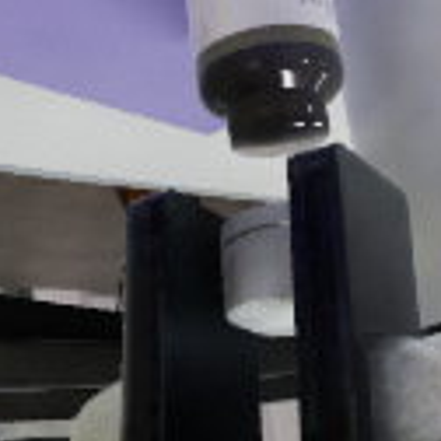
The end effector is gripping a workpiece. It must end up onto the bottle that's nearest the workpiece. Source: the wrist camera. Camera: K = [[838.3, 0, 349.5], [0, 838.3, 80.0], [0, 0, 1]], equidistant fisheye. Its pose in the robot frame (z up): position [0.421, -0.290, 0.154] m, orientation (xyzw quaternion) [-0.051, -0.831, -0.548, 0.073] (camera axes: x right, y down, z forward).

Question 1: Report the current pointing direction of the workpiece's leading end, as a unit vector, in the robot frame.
[-0.09, 0.16, -0.98]
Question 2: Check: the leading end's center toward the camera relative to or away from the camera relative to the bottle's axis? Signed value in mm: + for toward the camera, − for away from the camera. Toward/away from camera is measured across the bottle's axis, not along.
5.2
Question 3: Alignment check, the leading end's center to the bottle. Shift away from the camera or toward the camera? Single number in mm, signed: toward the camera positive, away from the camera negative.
-5.2
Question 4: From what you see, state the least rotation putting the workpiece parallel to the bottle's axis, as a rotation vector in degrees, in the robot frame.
[-9, -5, 0]
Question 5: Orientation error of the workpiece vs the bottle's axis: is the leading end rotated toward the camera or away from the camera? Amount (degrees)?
Away, 9°
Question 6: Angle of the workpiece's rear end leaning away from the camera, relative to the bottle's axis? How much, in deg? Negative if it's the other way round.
-9
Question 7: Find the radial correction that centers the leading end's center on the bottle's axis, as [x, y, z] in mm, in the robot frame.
[0.3, 5.2, 0.0]
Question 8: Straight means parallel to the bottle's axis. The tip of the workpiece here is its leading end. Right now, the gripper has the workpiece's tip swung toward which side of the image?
Right
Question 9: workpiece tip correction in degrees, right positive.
-6
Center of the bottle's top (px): [280, 140]
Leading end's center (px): [296, 228]
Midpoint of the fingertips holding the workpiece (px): [266, 198]
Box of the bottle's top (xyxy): [230, 120, 330, 157]
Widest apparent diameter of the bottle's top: 101 px
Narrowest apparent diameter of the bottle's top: 34 px
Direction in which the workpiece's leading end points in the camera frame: [-0.08, -0.84, 0.53]
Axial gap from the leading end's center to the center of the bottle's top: 15.6 mm
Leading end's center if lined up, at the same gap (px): [296, 236]
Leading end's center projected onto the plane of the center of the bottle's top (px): [279, 128]
